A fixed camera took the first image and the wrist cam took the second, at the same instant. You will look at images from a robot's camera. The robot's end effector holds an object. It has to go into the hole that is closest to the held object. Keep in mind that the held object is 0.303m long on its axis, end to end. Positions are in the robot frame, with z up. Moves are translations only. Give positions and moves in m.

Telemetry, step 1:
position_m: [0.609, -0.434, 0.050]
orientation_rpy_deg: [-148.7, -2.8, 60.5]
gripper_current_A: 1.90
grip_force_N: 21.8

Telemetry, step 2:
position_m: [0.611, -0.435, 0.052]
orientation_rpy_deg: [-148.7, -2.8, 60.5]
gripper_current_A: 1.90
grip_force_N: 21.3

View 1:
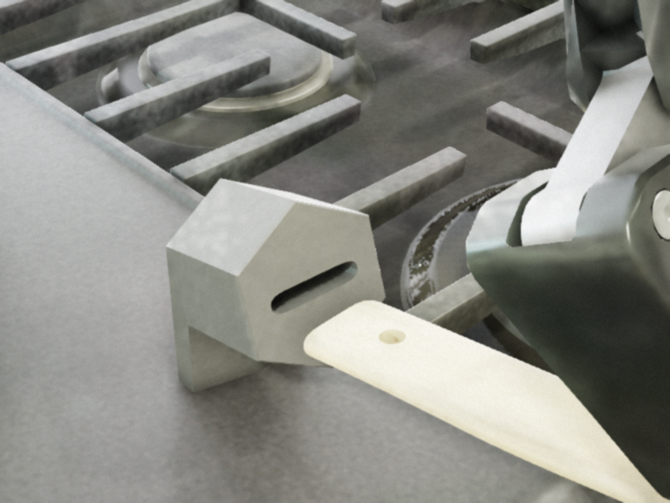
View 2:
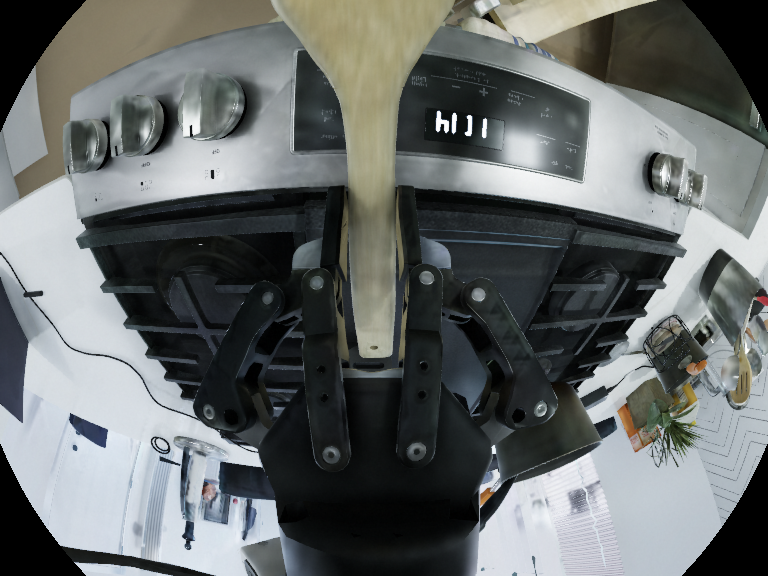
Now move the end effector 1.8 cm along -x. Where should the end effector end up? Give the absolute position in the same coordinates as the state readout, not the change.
[0.593, -0.435, 0.052]

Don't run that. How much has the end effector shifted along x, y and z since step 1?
[0.002, -0.001, 0.002]
